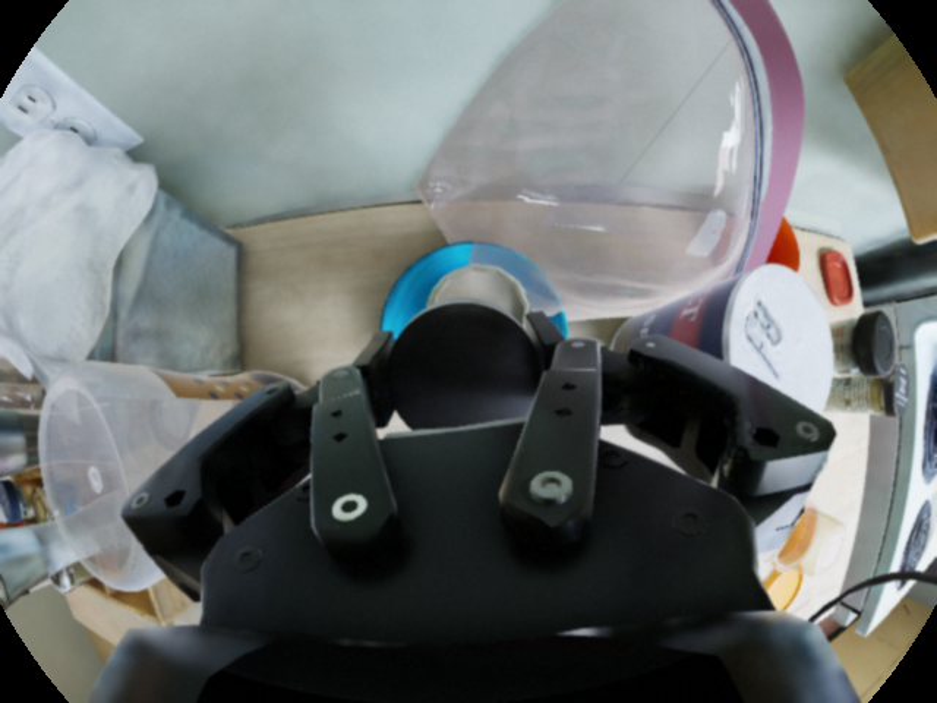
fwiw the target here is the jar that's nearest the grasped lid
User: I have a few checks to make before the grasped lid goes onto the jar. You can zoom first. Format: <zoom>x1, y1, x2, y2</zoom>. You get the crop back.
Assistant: <zoom>290, 220, 620, 550</zoom>
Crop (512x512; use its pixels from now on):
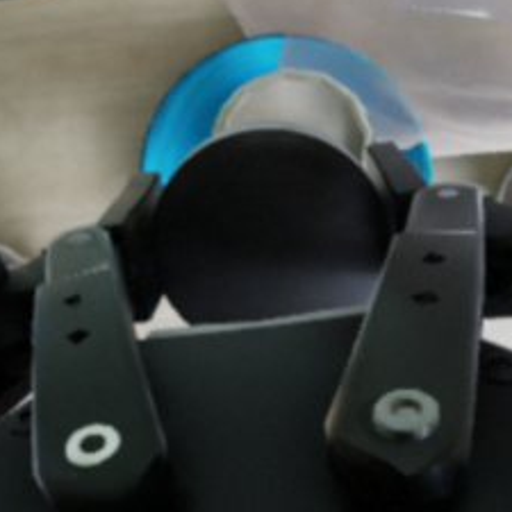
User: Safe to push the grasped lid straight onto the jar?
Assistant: Not yet. Swing the grasped lid's back end 20 degrees toward the top of the picture, pivoting on its bottom. Move the grasped lid 6.9 mm right and 26.0 mm toward the top of the picture. Then guide it straight on.
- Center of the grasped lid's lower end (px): (270, 231)
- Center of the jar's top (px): (295, 141)
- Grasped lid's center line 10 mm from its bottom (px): (269, 246)
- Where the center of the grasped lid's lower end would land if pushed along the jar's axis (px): (270, 235)
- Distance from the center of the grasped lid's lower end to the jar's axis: 26.9 mm
